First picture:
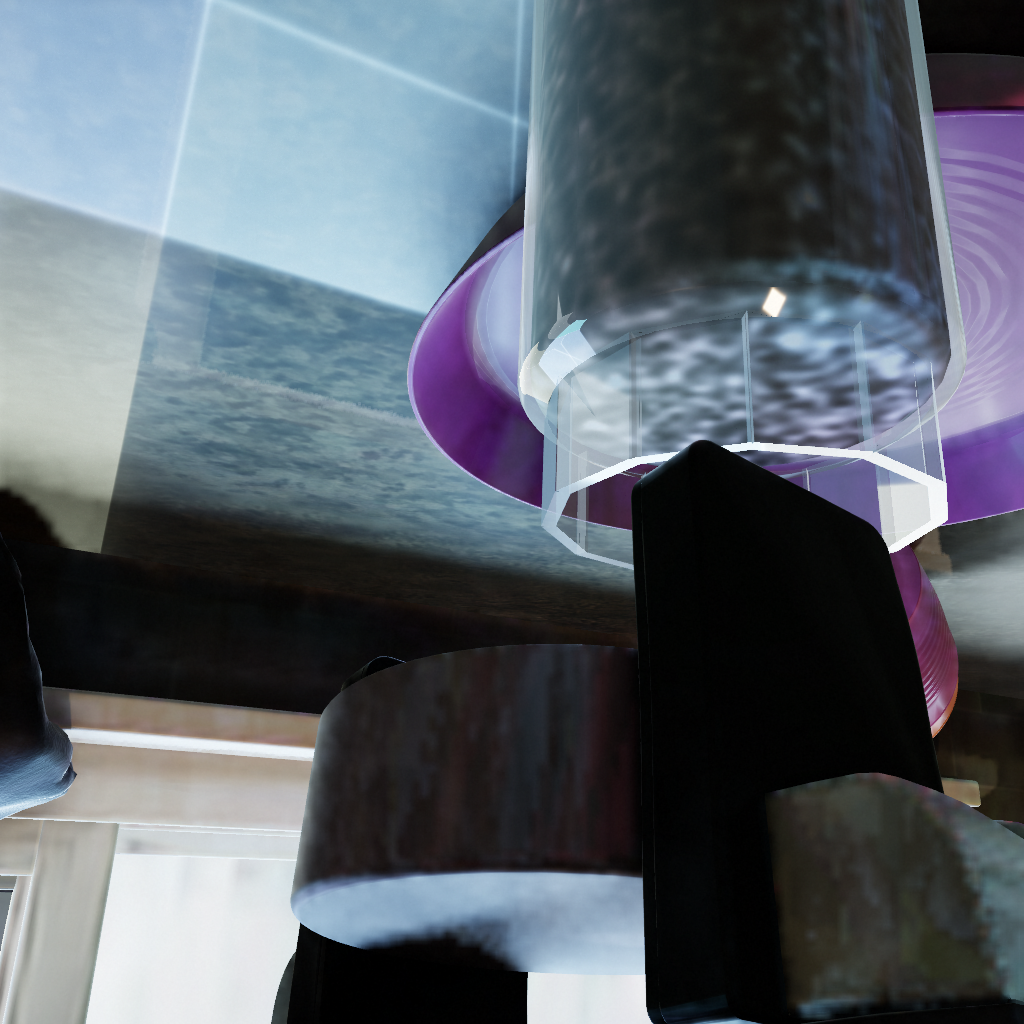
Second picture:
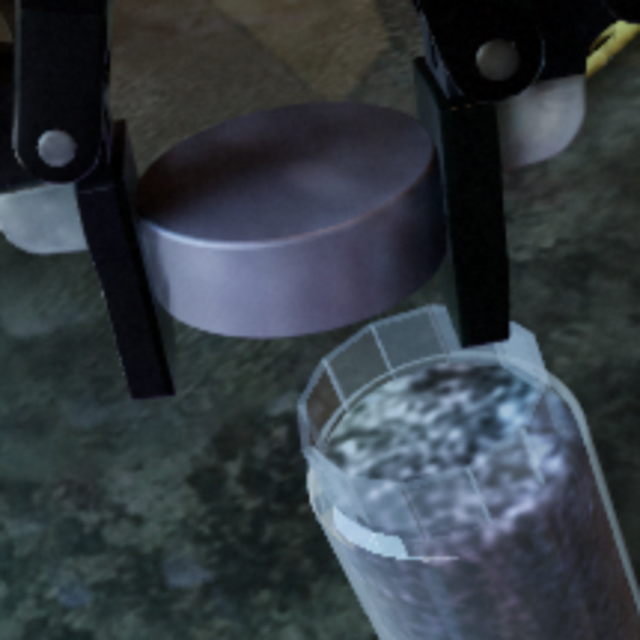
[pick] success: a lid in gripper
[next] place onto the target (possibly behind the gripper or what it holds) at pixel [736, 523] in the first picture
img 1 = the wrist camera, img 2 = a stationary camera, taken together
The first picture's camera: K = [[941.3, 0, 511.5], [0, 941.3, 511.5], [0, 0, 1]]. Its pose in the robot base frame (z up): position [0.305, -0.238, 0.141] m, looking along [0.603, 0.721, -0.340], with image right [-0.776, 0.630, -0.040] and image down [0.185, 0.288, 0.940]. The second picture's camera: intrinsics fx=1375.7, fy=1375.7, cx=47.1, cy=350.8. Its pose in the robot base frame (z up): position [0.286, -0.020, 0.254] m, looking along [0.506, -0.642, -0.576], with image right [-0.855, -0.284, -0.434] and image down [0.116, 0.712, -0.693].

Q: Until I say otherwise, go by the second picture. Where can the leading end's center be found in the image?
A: [296, 257]
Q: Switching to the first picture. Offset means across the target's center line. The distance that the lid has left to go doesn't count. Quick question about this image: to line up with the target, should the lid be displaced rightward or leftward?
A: It should be displaced rightward.
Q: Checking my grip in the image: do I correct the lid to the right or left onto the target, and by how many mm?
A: Right, 16 mm
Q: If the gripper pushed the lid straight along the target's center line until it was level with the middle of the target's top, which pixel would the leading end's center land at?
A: [570, 520]
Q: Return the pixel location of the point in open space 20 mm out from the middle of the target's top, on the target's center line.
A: [746, 740]
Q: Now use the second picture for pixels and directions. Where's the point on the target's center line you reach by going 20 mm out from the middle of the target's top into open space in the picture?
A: [376, 294]
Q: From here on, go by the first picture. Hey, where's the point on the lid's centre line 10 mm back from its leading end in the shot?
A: [564, 869]
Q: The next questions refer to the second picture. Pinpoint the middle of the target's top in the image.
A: [416, 391]
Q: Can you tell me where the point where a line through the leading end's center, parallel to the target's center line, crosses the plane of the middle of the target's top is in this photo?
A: [342, 357]
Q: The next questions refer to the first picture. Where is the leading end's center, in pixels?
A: [565, 749]
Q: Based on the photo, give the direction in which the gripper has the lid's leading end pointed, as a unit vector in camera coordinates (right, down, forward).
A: [0.04, -0.83, 0.55]
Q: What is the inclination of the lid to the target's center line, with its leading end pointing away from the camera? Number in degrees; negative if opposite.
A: 14
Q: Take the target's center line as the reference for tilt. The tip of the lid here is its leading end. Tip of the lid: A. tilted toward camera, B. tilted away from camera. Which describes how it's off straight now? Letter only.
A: B
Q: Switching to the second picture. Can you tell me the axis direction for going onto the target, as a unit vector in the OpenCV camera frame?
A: [0.43, 0.69, 0.58]
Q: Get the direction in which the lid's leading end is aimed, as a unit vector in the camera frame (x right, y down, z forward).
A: [0.24, 0.82, 0.51]
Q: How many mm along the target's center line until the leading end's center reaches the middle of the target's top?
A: 21 mm
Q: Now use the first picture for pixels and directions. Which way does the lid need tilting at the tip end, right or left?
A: Right
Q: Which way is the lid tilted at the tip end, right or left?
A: Left
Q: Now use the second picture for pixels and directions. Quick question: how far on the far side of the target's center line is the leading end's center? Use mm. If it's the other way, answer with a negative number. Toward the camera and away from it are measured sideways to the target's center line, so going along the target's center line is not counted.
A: 13
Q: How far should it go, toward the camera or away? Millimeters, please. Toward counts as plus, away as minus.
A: +13 mm
